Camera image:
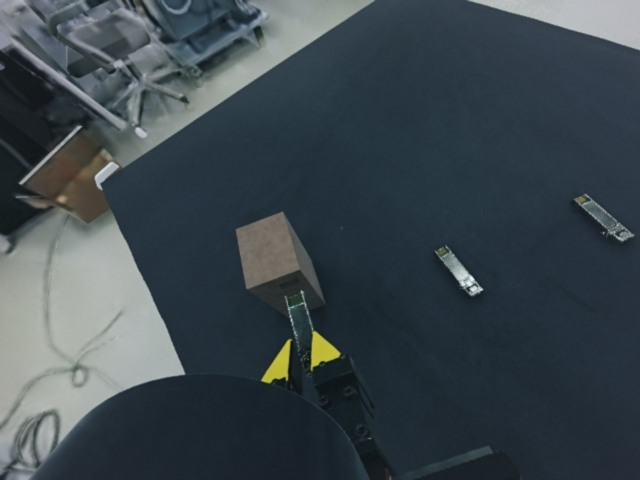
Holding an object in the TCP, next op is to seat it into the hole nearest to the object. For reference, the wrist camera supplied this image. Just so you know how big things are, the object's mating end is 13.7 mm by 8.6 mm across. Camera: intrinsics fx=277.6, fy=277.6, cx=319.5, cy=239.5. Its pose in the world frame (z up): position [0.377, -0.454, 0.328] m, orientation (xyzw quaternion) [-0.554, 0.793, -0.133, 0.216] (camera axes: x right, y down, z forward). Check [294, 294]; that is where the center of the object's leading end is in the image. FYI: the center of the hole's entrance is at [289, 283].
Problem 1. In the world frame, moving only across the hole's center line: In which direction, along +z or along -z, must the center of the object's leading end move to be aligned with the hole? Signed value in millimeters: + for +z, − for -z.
-7.5

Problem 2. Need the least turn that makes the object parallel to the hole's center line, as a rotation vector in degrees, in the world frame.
[0, -2, -1]

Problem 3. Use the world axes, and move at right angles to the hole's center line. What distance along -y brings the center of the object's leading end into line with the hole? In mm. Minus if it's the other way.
-3.0

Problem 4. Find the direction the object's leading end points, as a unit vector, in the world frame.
[1.00, 0.01, -0.04]

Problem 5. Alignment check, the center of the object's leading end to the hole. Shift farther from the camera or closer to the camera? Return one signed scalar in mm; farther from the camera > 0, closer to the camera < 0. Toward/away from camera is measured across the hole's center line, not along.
7.9

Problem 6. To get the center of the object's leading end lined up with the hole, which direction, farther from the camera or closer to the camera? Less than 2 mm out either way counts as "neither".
Farther

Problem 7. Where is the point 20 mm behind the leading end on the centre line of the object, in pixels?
[301, 319]

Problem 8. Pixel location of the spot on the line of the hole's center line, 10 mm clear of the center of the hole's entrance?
[292, 295]

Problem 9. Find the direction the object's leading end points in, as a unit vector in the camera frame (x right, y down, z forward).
[-0.29, -0.80, 0.53]

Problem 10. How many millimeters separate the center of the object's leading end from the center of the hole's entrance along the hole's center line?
12.9 mm

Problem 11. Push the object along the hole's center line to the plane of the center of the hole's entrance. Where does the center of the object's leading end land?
[290, 279]

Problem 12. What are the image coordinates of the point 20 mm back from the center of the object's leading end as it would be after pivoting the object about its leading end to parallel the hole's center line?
[301, 319]

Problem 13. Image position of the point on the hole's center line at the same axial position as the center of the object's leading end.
[293, 298]
